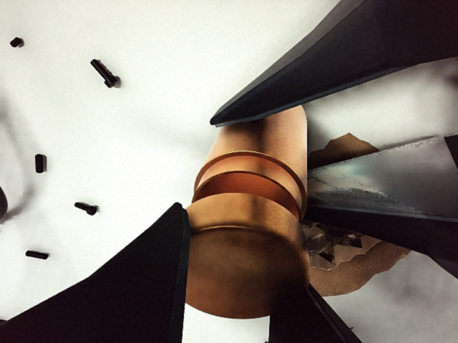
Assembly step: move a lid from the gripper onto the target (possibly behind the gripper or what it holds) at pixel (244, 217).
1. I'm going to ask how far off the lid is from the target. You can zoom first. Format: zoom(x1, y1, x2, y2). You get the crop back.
zoom(150, 130, 340, 320)
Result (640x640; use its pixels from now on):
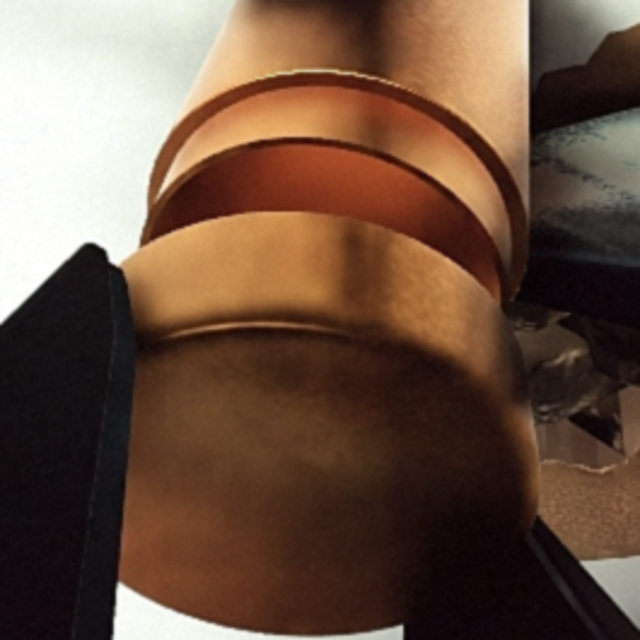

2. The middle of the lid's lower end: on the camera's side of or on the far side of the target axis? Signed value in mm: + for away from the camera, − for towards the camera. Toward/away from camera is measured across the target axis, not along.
0.3

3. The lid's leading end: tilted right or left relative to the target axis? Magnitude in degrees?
Left, 7°

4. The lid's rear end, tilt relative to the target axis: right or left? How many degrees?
Right, 7°

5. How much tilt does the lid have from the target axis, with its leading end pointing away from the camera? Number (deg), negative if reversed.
0
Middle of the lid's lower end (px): [294, 385]
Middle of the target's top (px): [318, 294]
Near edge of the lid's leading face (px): [335, 213]
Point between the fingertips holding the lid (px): [283, 391]
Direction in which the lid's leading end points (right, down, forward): [0.08, -0.57, 0.82]
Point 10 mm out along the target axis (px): [296, 382]
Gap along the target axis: 10.0 mm
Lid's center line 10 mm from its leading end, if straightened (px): [268, 494]
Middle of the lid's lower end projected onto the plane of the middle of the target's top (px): [315, 296]
